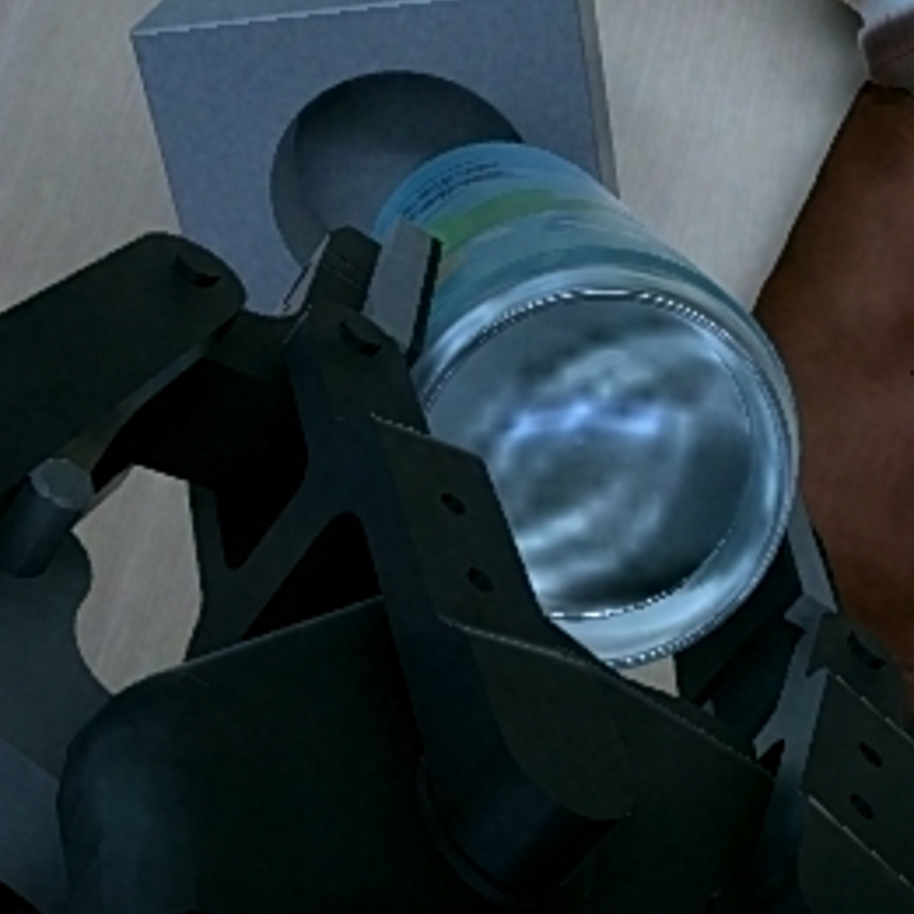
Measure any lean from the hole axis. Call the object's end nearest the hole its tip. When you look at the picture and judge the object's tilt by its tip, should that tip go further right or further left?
The tip should go further right.
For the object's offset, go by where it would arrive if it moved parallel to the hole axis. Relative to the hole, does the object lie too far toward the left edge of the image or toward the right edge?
It lies too far toward the right edge.
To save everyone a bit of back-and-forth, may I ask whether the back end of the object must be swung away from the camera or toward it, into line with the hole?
Away
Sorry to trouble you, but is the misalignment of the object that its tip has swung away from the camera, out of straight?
Yes
